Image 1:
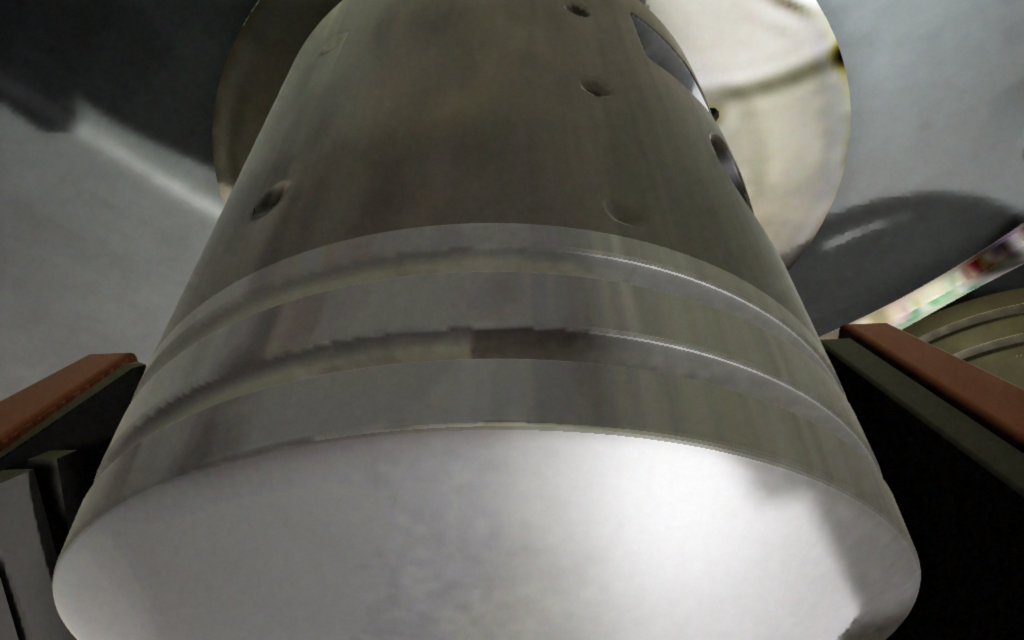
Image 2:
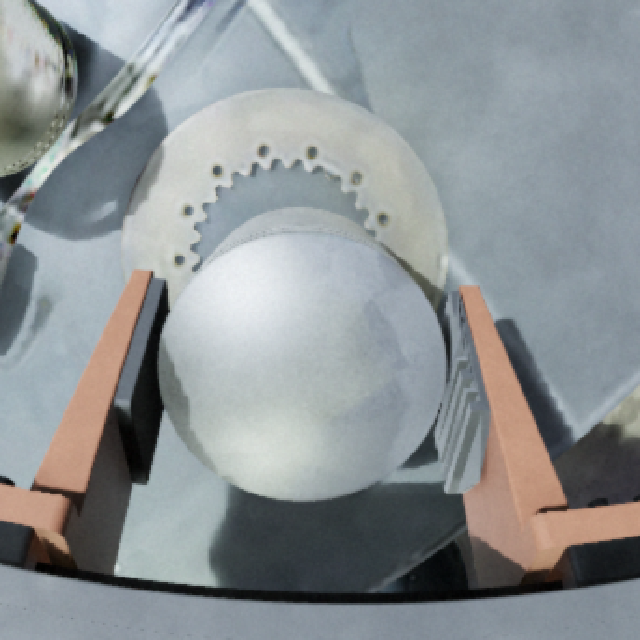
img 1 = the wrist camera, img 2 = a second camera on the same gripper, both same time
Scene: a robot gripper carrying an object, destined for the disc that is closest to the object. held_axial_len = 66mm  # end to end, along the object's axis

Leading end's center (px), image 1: [494, 178]
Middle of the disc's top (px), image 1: [530, 218]
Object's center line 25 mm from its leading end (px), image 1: [494, 308]
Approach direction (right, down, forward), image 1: [-0.02, -0.78, 0.63]
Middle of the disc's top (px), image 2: [284, 252]
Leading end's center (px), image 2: [300, 308]
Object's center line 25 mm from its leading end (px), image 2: [301, 330]
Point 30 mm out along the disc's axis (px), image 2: [282, 259]
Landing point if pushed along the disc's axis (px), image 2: [300, 304]
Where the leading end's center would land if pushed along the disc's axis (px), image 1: [493, 141]
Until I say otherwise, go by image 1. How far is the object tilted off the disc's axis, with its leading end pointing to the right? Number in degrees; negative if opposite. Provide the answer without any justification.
-0.1
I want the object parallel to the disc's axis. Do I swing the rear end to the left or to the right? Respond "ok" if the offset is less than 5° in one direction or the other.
ok
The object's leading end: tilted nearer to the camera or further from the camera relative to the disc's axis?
Further
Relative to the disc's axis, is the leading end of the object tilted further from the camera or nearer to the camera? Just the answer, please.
Further
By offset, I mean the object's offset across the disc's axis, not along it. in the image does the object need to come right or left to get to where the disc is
right
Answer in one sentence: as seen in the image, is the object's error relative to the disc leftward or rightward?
Its error is leftward.
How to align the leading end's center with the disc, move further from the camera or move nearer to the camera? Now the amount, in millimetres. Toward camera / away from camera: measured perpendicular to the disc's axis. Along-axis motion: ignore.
15 mm further
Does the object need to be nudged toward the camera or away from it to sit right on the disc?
Away from it
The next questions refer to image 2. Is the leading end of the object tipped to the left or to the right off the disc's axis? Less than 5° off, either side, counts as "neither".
neither
